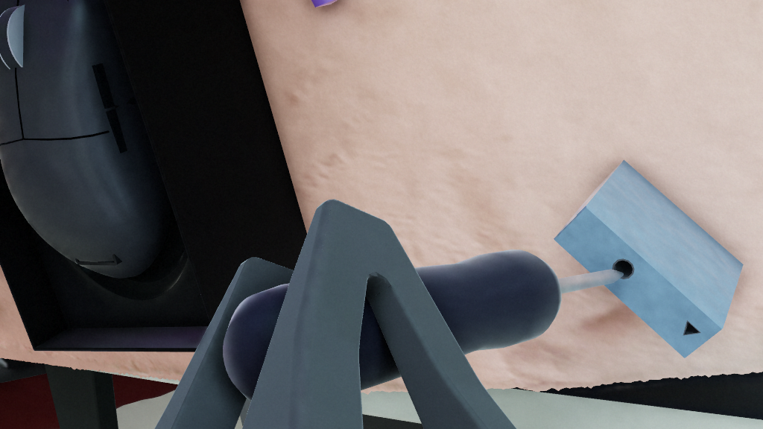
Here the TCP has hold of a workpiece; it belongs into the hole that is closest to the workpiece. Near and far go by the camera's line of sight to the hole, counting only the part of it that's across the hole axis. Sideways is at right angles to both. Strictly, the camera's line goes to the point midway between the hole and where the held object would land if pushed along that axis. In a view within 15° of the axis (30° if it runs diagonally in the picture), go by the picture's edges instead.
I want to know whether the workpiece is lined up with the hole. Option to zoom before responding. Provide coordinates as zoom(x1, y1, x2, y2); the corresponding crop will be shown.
zoom(530, 230, 660, 360)
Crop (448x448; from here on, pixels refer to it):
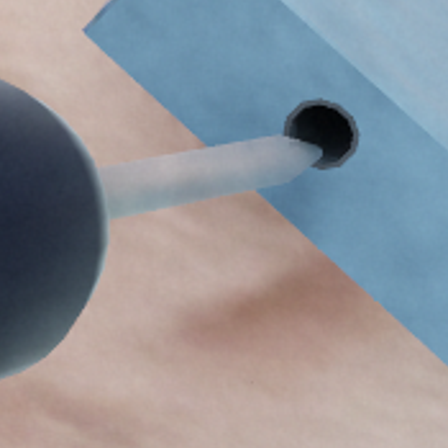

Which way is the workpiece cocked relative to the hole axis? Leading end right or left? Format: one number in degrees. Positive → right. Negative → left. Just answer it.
+17

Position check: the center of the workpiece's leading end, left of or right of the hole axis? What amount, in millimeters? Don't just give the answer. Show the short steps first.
Leading end at (315, 152), hole at (321, 134)
Gap along the axis ≈ 3.3 mm
Pushed straight in, it lands at (325, 136)
Its miss has a component of 4.7 px right
Scale that way ≈ 12.44 px/mm
Offset = 4.7 / 12.44 = 0.4 mm
Answer: 0.4 mm right

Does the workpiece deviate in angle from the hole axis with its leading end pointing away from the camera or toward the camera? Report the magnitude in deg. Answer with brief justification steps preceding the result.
Leading end at (315, 152)
30 mm back along its center line: (153, 187)
If it were straight, that would be at (218, 314)
The difference has a component of 62.9 px toward the camera
At about 11.61 px/mm, that's 62.9 / 11.61 = 5.4 mm
Its back end leans asin(5.4 / 30) = 10° that way, so its leading end points away from the camera
Answer: 10 degrees away

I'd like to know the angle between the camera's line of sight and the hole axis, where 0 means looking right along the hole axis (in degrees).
27

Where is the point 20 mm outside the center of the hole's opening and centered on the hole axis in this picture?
(259, 236)

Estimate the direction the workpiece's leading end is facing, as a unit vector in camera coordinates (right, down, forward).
[0.63, -0.03, 0.78]

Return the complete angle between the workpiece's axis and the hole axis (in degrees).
20
